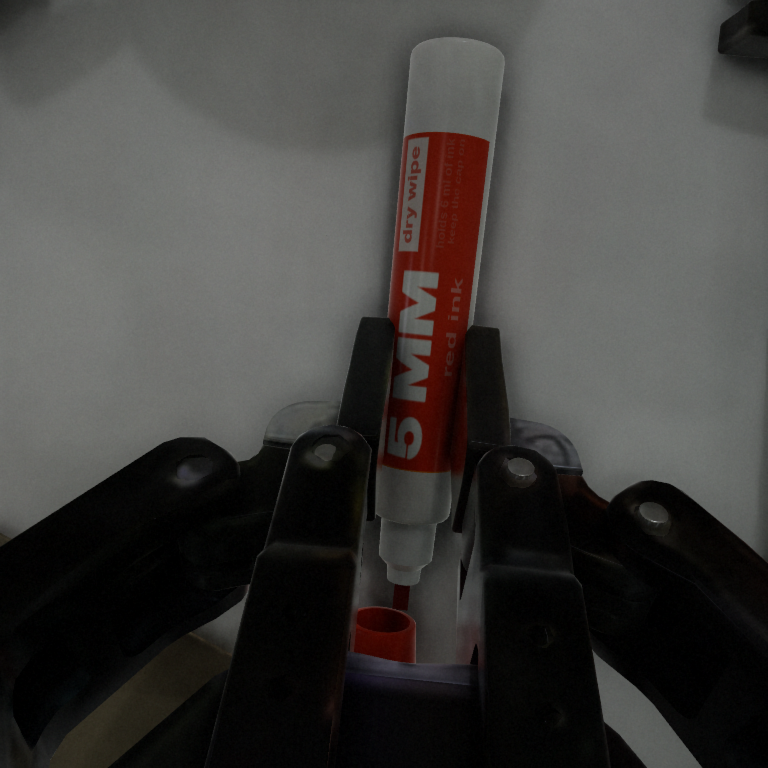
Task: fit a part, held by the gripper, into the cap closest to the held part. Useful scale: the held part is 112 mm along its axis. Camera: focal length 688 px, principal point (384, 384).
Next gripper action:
Shift the part 3.6 mm left and 1.8 mm to the far side. Then push it straight in.
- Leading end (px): (400, 606)
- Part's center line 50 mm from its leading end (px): (424, 370)
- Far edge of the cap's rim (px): (383, 608)
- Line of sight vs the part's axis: 66.2 degrees
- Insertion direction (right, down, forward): [-0.10, 0.99, 0.08]
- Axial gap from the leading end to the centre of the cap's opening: 4.1 mm
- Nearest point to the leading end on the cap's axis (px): (383, 601)
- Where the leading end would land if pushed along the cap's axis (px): (398, 625)
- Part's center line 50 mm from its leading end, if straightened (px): (424, 370)
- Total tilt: 1.7 degrees
